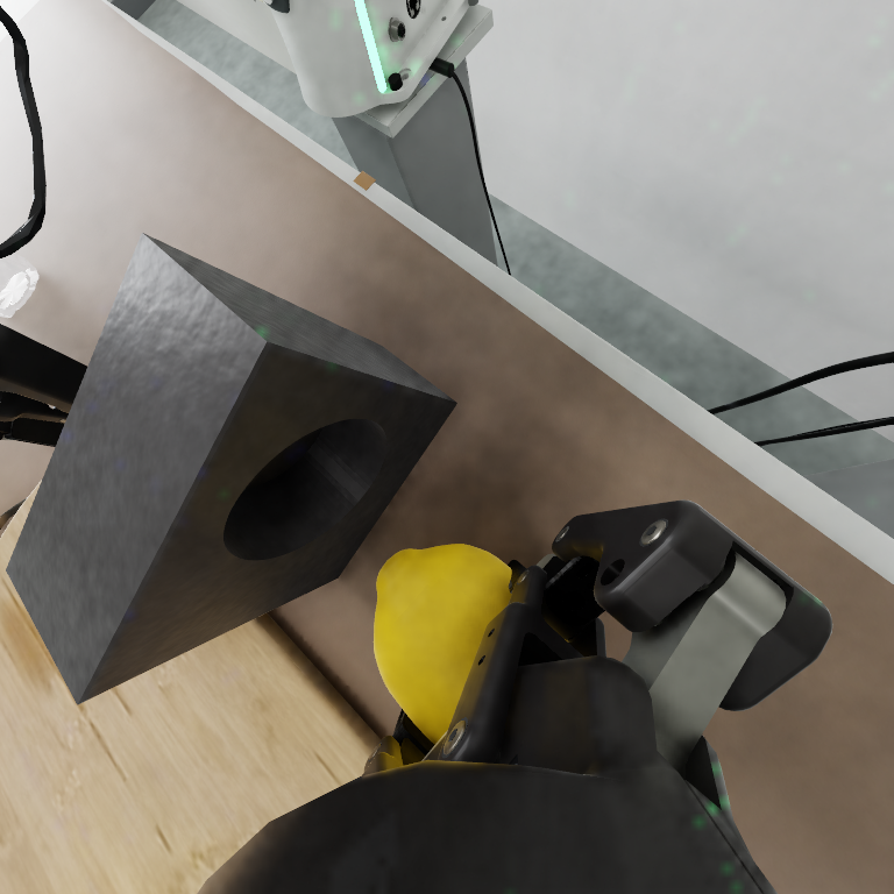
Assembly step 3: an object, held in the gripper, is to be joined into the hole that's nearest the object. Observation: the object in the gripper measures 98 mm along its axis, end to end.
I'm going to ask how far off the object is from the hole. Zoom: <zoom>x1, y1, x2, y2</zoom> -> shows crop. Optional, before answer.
<zoom>120, 280, 550, 710</zoom>
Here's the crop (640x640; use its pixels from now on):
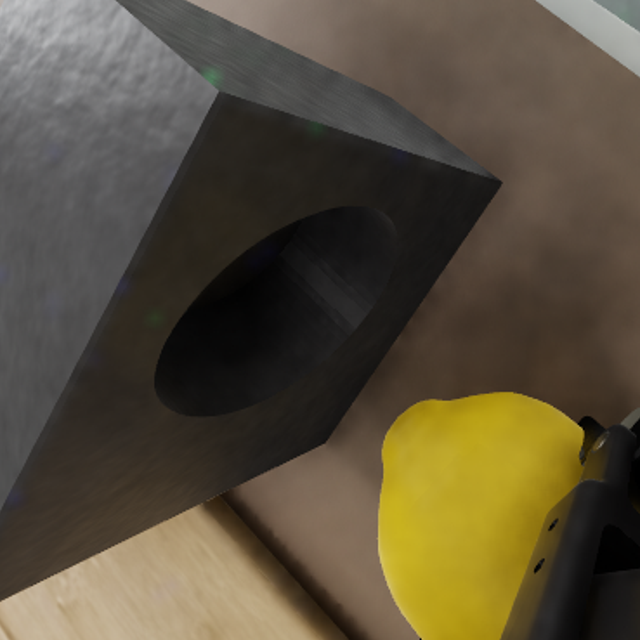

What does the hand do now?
Tilt the object's back end 10° nearer to the camera, pivoting on its leading end. Move the object 24.3 mm nearer to the camera. Then slide it straight in.
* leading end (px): (398, 416)
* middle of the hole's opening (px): (295, 315)
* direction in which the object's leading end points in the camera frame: [-0.72, -0.67, 0.15]
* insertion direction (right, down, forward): [-0.74, -0.60, 0.31]
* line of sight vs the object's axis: 87°
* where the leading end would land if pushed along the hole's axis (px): (325, 342)
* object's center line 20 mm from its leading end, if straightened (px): (452, 470)
